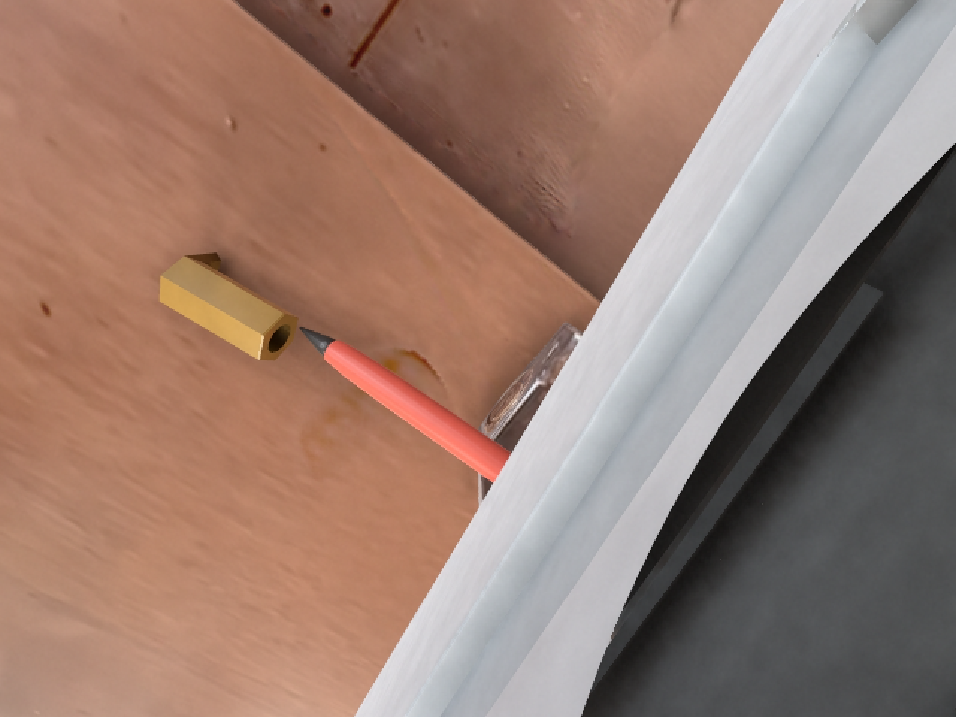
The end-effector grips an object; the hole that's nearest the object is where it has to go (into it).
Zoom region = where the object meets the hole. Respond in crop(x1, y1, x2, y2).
crop(220, 230, 400, 410)
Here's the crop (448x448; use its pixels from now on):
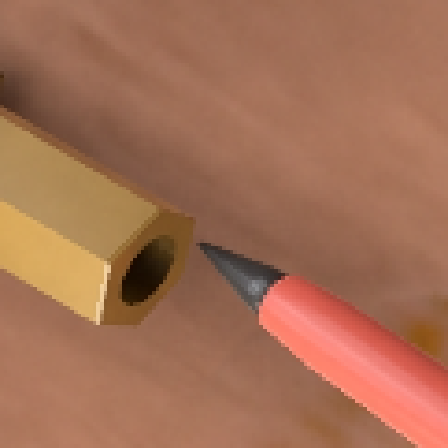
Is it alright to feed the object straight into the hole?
No. Swing the object's tail end 4° up in the image and 10° away from the camera, pivoting on its leading end. Move the object 6 mm down in the image and 1 mm toward the camera. Then push it straight in.
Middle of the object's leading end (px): (199, 243)
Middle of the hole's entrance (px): (148, 270)
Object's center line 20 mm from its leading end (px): (319, 327)
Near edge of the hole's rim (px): (131, 261)
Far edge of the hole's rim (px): (165, 279)
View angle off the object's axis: 55°
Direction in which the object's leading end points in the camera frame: [-0.82, -0.51, 0.27]
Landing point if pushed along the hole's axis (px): (179, 231)
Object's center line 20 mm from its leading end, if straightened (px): (335, 322)
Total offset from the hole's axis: 6 mm
